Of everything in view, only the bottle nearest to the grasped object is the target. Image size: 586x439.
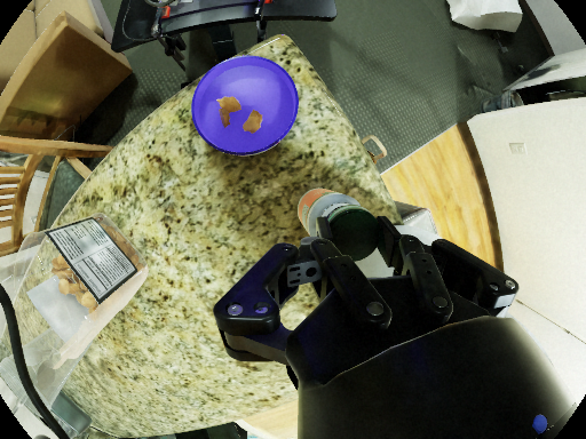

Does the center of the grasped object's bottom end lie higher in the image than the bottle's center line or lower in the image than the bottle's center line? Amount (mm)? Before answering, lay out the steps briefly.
Leading end at (350,230), bottle at (346,229)
Gap along the axis ≈ 4.5 mm
Pushed straight on, it lands at (348,228)
Its miss has a component of 0.9 px toward the top of the picture
Scale that way ≈ 1.29 px/mm
Offset = 0.9 / 1.29 = 0.7 mm
=> 0.7 mm higher
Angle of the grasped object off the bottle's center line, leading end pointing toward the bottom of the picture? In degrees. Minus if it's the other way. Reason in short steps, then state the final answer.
Leading end at (350,230)
10 mm back along its center line: (353,235)
If it were straight, that would be at (355,233)
The difference has a component of 1.7 px toward the bottom of the picture
At about 1.39 px/mm, that's 1.7 / 1.39 = 1.2 mm
Its tail end leans asin(1.2 / 10) = 7° that way, so its leading end points toward the top of the picture
=> -7
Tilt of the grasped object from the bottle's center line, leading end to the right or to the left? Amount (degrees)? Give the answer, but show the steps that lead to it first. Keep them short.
Leading end at (350,230)
10 mm back along its center line: (353,235)
If it were straight, that would be at (355,233)
The difference has a component of 1.8 px to the left
At about 1.33 px/mm, that's 1.8 / 1.33 = 1.4 mm
Its tail end leans asin(1.4 / 10) = 8° that way, so its leading end points to the right
=> 8 degrees right
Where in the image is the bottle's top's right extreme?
(369,229)
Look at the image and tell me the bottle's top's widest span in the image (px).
50
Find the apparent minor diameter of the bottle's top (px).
45
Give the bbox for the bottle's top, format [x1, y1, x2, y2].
[322, 205, 368, 253]
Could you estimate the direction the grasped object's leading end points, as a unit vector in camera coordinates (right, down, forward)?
[0.04, -0.31, 0.95]
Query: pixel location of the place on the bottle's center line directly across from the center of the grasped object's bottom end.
(348,231)
